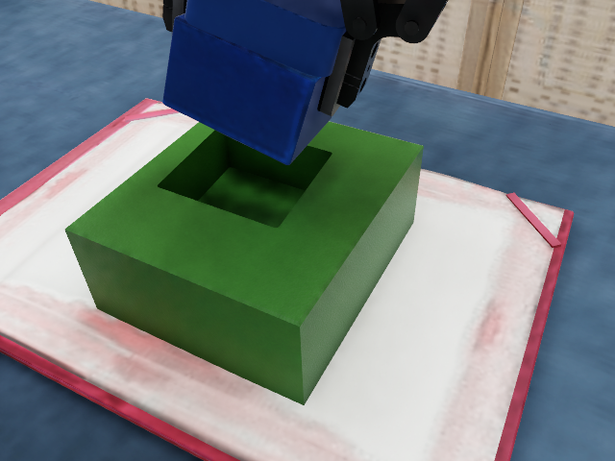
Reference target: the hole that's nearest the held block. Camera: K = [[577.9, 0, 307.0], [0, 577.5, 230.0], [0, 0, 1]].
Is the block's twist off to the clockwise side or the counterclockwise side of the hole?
counterclockwise
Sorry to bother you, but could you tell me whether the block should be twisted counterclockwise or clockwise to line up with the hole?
Clockwise
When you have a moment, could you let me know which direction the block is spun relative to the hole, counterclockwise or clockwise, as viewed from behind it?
Counterclockwise
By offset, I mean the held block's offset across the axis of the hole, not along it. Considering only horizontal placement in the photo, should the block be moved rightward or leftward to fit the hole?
It should be moved leftward.
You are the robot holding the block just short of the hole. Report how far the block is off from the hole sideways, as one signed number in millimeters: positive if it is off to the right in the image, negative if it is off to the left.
+5.0 mm
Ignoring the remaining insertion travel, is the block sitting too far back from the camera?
Yes.
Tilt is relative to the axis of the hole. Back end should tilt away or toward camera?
toward
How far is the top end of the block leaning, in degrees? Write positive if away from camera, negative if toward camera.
+2°
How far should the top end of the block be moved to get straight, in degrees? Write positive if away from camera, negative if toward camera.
-2°
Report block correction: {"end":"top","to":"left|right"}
{"end":"top","to":"left"}
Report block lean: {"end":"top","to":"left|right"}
{"end":"top","to":"right"}
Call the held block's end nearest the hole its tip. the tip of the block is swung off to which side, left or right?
left
